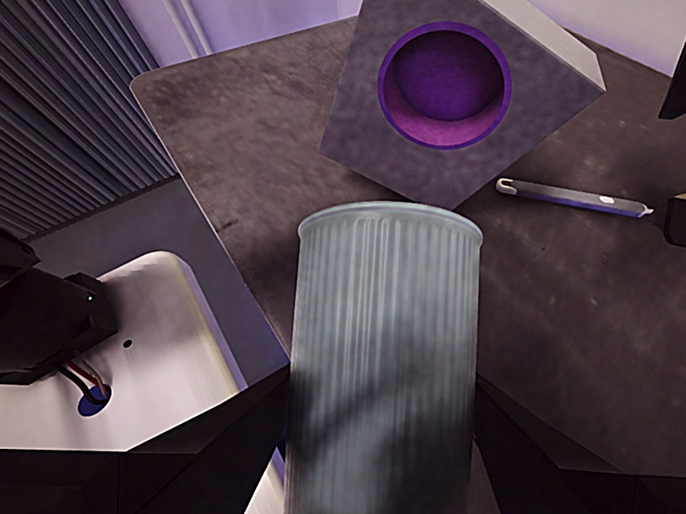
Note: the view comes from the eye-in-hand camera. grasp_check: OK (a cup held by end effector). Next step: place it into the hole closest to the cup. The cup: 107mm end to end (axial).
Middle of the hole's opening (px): (440, 97)
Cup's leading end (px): (389, 239)
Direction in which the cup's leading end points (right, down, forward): [0.04, -0.91, 0.40]
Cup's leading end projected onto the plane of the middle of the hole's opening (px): (434, 96)
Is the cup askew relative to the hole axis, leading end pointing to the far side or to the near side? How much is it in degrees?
9 deg to the near side
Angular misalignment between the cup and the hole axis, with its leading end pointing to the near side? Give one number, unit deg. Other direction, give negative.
9
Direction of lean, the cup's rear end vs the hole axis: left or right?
Right
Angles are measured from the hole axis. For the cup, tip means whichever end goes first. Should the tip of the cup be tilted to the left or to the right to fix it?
The tip should be tilted to the right.
